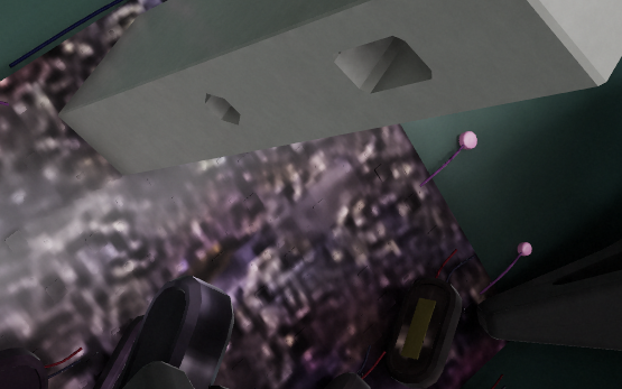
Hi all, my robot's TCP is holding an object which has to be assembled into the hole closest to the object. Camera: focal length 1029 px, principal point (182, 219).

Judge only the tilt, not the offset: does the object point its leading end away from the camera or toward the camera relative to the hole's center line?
toward
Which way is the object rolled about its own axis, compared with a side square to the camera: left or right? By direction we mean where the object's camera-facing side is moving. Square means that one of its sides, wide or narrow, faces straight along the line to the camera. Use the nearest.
right
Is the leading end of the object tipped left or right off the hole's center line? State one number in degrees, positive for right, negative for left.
-14
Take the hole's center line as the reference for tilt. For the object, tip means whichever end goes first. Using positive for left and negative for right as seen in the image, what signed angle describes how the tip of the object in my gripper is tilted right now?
14°
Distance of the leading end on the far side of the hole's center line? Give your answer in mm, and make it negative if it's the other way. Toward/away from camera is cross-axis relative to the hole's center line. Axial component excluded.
+2.5
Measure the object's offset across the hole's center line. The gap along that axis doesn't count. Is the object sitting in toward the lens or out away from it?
out
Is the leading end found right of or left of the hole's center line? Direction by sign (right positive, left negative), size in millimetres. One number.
-2.3
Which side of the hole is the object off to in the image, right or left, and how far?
Left, 2.3 mm
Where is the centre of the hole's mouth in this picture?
(380, 66)
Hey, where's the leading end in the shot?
(203, 282)
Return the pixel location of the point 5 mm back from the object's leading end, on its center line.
(184, 330)
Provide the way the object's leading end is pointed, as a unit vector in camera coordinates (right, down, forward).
[0.36, -0.92, 0.17]
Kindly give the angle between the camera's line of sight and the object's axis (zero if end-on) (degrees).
83
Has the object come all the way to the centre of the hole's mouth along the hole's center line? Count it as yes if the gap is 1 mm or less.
no
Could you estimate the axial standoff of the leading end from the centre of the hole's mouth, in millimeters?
29.5
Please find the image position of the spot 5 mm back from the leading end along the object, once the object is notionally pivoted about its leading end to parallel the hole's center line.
(174, 323)
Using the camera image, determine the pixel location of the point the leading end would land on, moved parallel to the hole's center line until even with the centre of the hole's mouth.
(355, 64)
